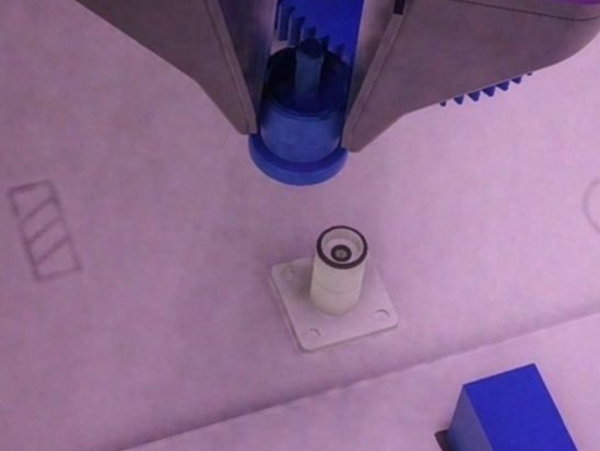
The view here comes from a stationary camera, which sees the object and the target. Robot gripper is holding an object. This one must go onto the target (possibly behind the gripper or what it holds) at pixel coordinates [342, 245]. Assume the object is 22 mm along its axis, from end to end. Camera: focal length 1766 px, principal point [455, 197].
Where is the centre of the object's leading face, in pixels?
[298, 146]
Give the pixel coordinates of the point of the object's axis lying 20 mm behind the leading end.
[309, 58]
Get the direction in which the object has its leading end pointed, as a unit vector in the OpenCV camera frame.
[-0.14, 0.58, 0.80]
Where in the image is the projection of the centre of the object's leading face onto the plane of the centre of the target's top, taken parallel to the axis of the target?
[284, 271]
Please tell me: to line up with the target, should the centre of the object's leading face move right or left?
right
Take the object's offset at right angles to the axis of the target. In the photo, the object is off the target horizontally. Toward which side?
The left side
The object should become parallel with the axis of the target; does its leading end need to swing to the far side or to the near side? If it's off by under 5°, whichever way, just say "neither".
neither
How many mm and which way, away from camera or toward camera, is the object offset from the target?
6.5 mm toward the camera.
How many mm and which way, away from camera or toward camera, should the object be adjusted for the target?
6.5 mm away from the camera.
